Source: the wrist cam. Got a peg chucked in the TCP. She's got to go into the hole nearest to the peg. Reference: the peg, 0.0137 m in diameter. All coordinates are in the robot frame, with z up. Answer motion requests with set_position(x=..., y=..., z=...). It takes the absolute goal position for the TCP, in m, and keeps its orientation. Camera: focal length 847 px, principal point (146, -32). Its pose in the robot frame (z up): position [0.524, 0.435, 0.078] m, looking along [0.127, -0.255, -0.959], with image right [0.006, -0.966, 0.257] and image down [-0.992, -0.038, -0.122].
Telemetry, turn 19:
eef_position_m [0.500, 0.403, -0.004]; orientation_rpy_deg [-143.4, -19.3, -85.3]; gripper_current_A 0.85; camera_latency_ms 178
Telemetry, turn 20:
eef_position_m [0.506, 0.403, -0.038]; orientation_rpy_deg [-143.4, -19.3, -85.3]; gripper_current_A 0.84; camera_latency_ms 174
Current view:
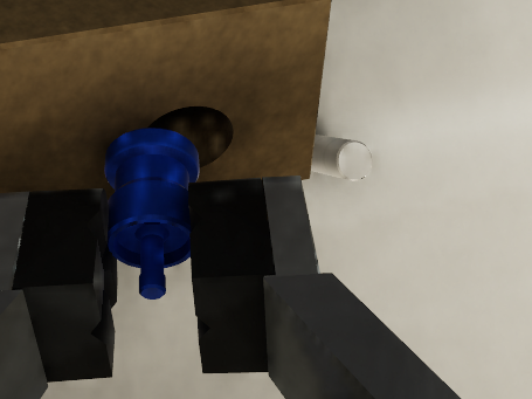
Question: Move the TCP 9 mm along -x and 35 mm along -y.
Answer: set_position(x=0.497, y=0.368, z=-0.038)
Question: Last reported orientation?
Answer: [-143.4, -19.3, -85.3]
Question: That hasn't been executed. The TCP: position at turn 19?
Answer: [0.500, 0.403, -0.004]
